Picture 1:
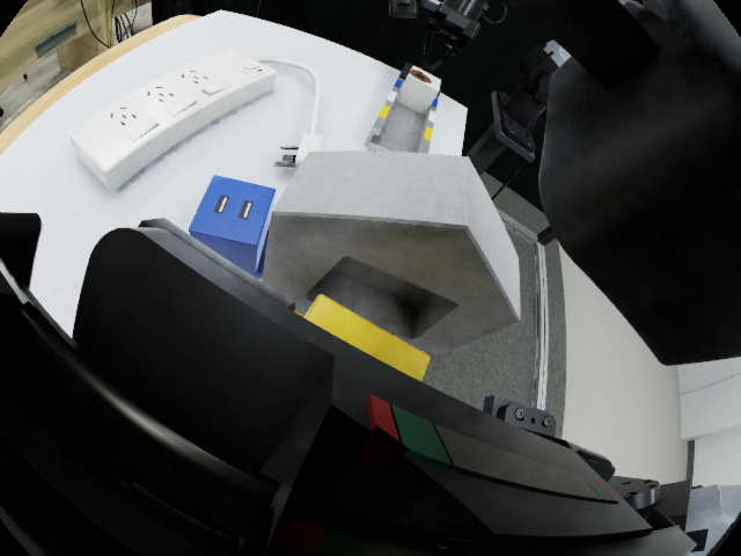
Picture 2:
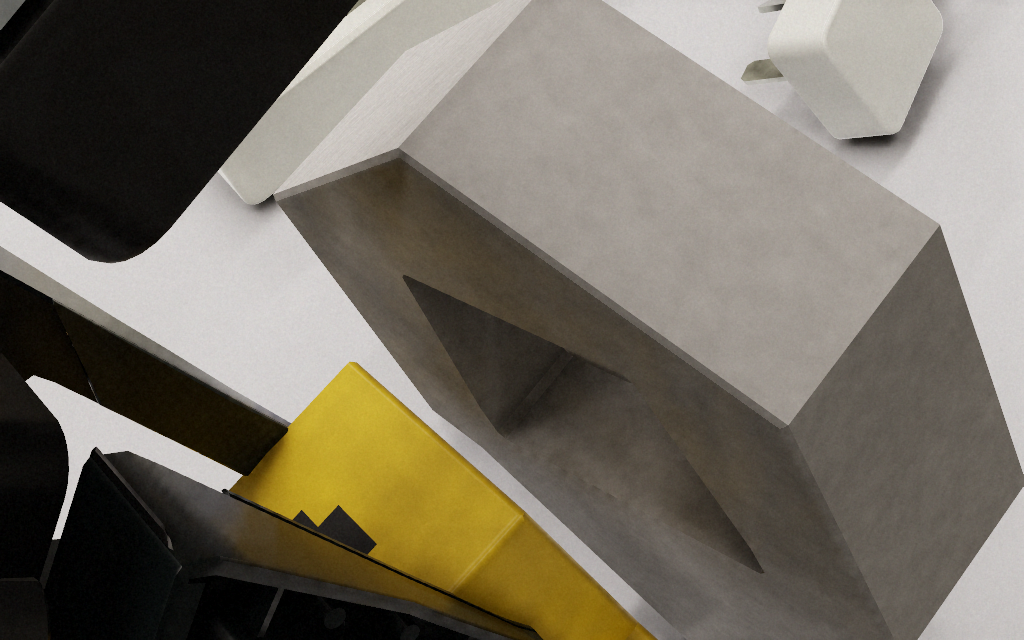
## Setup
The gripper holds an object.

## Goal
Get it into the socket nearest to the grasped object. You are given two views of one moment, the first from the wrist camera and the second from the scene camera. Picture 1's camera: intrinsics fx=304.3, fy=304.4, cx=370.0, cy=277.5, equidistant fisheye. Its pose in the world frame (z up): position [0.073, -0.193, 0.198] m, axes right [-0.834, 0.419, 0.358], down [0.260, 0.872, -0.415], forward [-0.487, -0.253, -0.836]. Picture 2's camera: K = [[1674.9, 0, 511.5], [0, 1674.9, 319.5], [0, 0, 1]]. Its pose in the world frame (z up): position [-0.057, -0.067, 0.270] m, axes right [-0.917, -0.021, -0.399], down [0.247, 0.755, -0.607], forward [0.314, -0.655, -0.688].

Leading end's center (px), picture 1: (358, 335)
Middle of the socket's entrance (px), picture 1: (380, 304)
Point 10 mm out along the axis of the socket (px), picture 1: (374, 326)
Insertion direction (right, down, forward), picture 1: [0.23, -0.83, 0.51]
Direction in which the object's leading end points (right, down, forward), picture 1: [0.41, -0.79, 0.45]
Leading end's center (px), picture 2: (507, 501)
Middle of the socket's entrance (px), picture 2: (569, 417)
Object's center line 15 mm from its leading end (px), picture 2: (436, 579)
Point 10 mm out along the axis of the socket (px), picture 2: (526, 470)
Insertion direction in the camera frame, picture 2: [0.62, -0.73, 0.29]
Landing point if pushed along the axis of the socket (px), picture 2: (565, 429)
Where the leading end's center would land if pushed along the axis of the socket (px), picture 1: (367, 305)
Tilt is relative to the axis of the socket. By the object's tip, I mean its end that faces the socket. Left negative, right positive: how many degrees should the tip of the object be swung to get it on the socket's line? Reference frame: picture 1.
-11°
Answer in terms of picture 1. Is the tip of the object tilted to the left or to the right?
The tip is tilted to the right.
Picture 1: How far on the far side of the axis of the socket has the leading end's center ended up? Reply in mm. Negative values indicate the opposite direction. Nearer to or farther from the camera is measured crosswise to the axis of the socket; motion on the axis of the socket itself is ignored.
+4.1
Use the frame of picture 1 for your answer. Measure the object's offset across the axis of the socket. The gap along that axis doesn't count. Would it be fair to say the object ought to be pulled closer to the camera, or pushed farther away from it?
pulled
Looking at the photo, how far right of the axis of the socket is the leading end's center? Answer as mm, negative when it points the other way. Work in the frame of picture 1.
-4.9
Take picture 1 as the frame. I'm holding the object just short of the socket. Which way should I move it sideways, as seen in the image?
Right.
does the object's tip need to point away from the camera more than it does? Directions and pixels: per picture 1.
yes
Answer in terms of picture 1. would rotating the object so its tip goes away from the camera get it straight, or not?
yes
